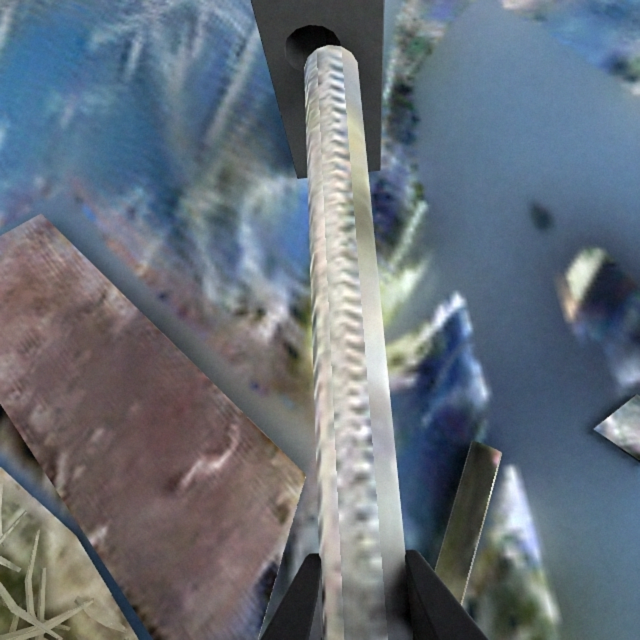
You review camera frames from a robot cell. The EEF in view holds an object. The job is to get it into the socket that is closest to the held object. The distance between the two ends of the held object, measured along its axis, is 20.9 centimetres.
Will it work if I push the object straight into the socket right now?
Not yet. Tilt the object's tail end 6° to the far side, pivoting on its leading end. Shift the object 5.8 mm left and 1.6 mm to the near side. Then guide it straight in.
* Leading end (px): (331, 70)
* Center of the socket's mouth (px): (312, 50)
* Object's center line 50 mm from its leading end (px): (338, 189)
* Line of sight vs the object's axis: 38°
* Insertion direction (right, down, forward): [-0.04, -0.95, 0.31]

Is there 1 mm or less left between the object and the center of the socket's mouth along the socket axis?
No
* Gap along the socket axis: 7.2 mm
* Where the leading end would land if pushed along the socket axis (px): (330, 53)
